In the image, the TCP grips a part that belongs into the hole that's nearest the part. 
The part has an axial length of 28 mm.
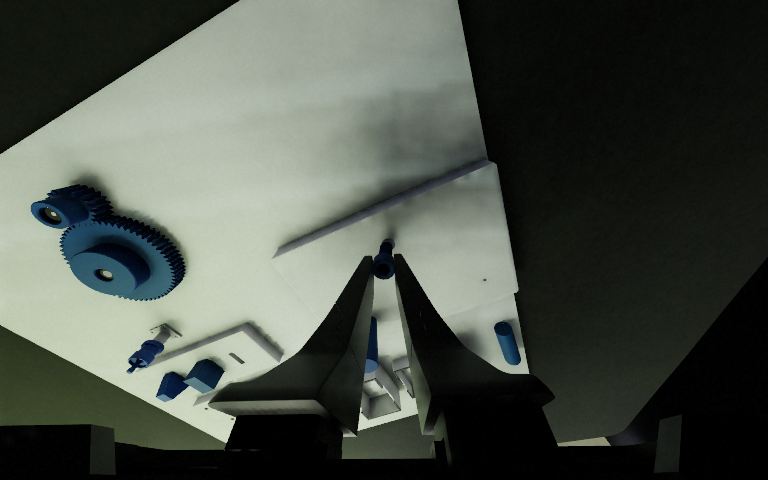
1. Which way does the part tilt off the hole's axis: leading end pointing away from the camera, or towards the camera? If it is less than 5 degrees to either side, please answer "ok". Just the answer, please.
away
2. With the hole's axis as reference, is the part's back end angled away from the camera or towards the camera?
towards
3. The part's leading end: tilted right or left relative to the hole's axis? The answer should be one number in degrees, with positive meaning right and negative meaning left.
6
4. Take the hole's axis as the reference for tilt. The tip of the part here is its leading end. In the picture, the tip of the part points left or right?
right
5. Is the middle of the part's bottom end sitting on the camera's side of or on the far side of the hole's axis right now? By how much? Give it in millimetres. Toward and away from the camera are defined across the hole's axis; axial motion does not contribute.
far side, 0.8 mm
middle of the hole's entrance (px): (388, 244)
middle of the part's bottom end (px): (386, 247)
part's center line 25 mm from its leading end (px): (383, 266)
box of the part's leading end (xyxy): [380, 241, 392, 253]
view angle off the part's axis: 25 degrees
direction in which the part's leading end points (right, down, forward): [0.06, -0.39, 0.92]
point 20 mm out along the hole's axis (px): (391, 262)
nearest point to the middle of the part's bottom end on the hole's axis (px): (388, 245)
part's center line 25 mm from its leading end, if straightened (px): (389, 270)
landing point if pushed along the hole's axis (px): (386, 246)
